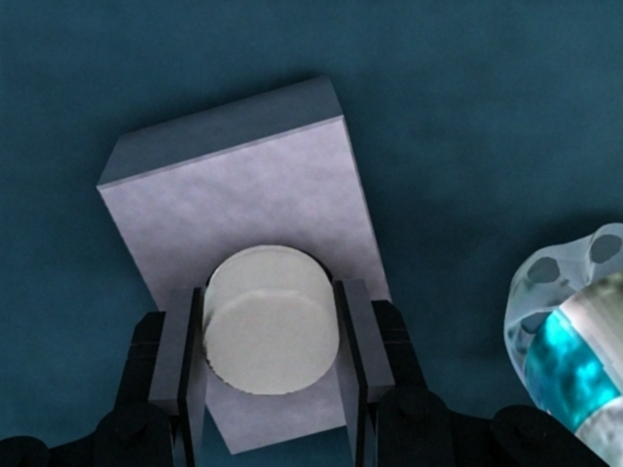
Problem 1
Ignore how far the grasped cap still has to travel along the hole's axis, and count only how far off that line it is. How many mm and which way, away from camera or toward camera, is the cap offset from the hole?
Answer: 2.1 mm toward the camera.
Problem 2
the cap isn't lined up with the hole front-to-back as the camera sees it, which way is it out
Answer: forward, toward the camera
